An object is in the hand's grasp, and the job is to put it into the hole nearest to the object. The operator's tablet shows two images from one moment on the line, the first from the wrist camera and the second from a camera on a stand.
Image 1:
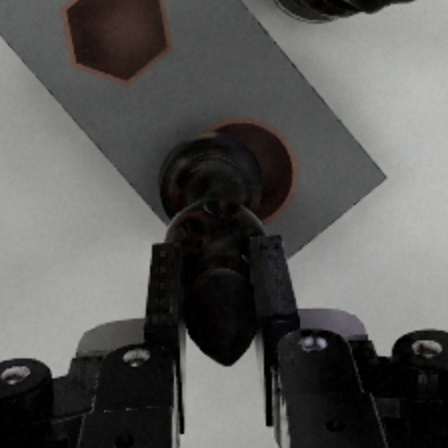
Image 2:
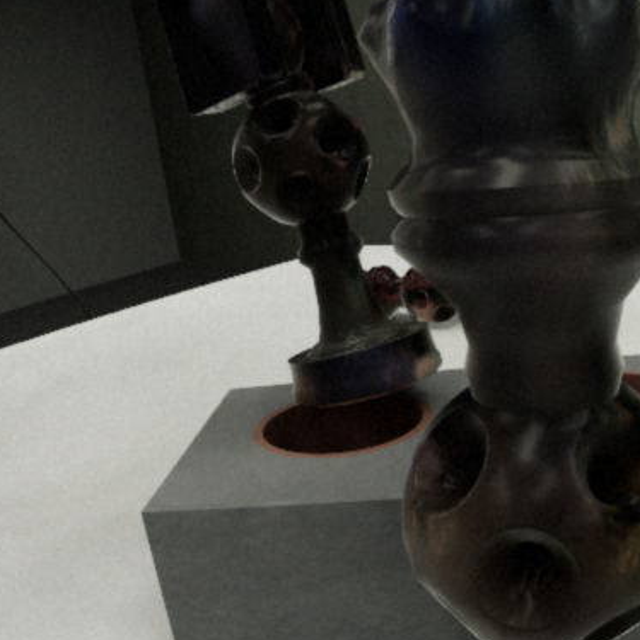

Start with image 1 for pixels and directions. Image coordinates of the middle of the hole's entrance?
(240, 174)
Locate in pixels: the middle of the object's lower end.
(210, 179)
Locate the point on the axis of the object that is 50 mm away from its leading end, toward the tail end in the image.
(213, 263)
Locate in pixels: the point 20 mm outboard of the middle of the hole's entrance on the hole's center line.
(243, 188)
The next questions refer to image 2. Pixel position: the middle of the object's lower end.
(369, 384)
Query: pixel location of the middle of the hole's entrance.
(342, 420)
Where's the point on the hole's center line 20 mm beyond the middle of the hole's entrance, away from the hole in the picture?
(328, 319)
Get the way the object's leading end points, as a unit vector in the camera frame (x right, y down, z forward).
[0.29, 0.94, 0.19]
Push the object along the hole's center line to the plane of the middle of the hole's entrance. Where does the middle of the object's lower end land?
(372, 405)
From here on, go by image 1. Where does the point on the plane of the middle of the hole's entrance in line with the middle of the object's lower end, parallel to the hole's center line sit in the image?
(210, 176)
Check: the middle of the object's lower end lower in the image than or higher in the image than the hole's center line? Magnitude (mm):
lower, 1 mm
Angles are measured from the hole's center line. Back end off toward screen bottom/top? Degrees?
Toward screen bottom, 11.0°
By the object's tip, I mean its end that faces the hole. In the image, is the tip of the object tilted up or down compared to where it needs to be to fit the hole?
up
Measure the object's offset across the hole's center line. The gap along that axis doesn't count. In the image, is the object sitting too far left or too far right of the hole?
Left
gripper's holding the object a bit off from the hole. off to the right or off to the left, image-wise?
to the left
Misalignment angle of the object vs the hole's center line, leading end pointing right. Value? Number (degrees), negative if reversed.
-0.6
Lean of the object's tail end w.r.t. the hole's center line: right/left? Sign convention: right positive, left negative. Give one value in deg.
0.6
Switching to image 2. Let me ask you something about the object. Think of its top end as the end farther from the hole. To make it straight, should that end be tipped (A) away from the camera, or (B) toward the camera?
B
